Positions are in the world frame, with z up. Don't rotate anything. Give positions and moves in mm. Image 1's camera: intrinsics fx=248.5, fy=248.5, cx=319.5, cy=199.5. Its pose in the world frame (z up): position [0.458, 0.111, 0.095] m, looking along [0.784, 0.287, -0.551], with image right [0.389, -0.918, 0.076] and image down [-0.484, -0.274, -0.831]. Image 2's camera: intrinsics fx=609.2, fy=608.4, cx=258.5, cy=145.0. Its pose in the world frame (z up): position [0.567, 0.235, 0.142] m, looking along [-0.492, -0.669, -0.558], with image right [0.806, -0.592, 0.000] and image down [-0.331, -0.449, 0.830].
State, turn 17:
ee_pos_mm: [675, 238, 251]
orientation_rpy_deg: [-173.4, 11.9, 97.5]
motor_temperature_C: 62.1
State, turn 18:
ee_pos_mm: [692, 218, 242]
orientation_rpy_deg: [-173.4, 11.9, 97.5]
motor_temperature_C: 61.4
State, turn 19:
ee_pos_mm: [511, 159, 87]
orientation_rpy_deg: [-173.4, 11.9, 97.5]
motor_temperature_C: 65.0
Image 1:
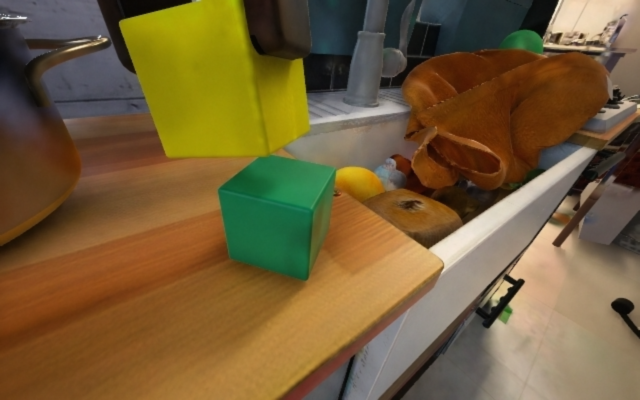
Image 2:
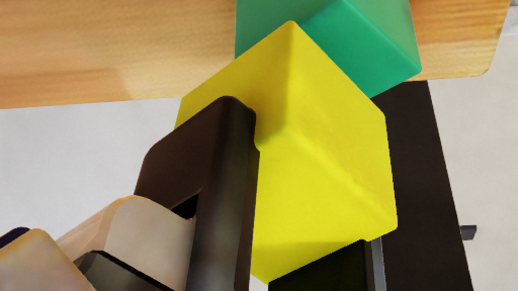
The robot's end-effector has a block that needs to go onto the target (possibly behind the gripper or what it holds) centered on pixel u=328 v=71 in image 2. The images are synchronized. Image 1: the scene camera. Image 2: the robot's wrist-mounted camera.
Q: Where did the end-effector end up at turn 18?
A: [692, 218, 242]
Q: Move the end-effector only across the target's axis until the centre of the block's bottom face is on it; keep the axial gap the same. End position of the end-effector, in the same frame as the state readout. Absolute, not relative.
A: [518, 151, 87]
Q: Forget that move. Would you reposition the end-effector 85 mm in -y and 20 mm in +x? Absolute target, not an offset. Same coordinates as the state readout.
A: [531, 74, 87]
